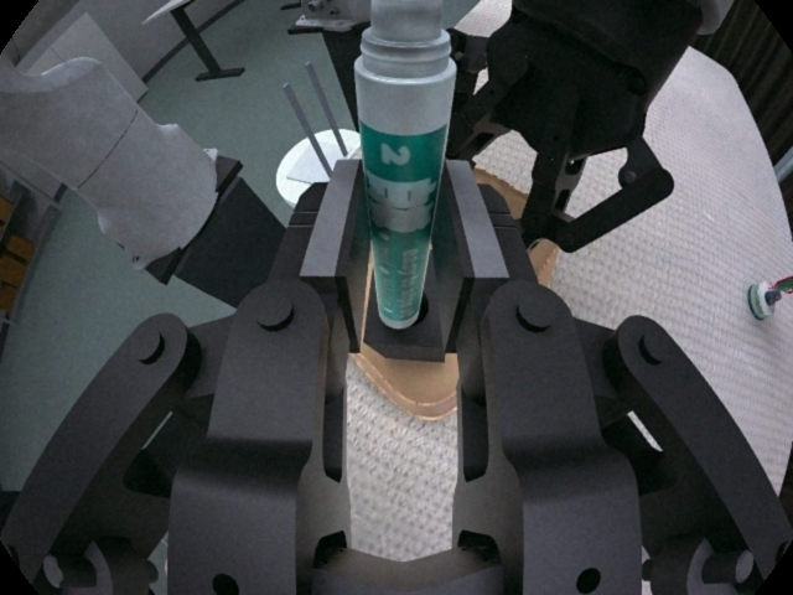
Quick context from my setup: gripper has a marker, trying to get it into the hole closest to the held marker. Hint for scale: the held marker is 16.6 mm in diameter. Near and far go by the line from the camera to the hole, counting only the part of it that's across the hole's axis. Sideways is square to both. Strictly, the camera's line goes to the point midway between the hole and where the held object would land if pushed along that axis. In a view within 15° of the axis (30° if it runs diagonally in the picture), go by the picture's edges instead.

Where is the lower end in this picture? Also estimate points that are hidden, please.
(398, 310)
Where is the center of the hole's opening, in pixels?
(408, 306)
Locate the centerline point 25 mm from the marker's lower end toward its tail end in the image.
(399, 283)
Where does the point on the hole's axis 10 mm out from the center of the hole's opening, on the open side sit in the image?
(405, 299)
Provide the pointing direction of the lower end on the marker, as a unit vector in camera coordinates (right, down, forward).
[0.00, 0.41, 0.91]
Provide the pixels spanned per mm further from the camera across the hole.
2.2
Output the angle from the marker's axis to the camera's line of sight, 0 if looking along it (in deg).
22
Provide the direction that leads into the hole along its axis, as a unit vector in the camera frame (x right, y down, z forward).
[0.15, 0.31, 0.94]
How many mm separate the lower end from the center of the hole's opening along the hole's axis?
4.9 mm
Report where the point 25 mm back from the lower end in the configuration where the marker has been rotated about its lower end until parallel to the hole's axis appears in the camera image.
(388, 290)
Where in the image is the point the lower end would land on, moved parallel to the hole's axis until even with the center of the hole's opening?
(400, 313)
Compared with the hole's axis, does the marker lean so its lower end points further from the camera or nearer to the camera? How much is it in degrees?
2 deg nearer
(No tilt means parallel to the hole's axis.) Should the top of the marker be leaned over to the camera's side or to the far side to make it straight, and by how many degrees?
To the camera's side, 2 degrees.
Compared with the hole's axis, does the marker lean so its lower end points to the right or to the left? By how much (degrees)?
10 deg left
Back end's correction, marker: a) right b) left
b
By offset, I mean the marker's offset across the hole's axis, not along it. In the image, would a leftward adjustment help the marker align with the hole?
No
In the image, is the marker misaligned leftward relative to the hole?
Yes
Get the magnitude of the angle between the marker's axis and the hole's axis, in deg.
10
